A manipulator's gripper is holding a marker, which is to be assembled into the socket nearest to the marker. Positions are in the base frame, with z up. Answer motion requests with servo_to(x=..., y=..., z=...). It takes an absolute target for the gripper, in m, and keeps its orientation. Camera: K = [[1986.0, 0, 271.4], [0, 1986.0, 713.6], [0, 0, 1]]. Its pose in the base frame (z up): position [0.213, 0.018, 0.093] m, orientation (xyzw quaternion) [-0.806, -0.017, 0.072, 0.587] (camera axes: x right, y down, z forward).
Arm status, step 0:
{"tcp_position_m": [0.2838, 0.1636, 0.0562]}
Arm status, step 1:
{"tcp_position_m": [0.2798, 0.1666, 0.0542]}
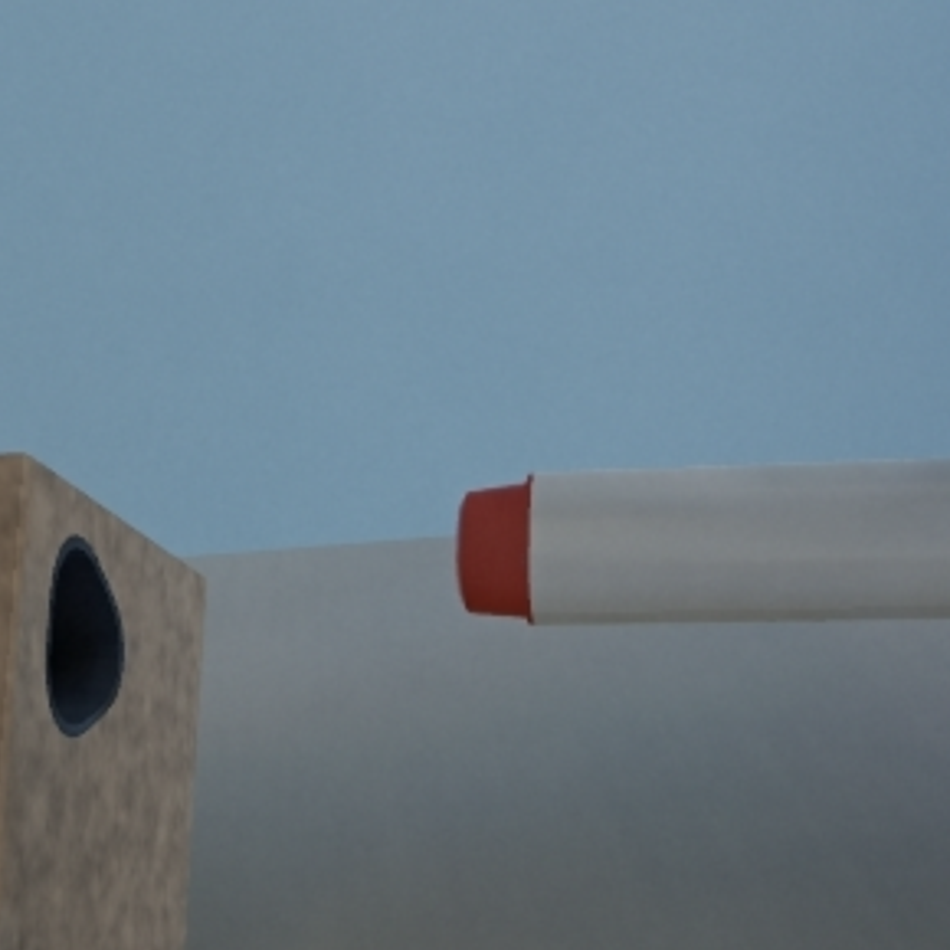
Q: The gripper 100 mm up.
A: servo_to(x=0.2798, y=0.1666, z=0.1542)

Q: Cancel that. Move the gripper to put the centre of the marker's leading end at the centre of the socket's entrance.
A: servo_to(x=0.2472, y=0.1675, z=0.0487)
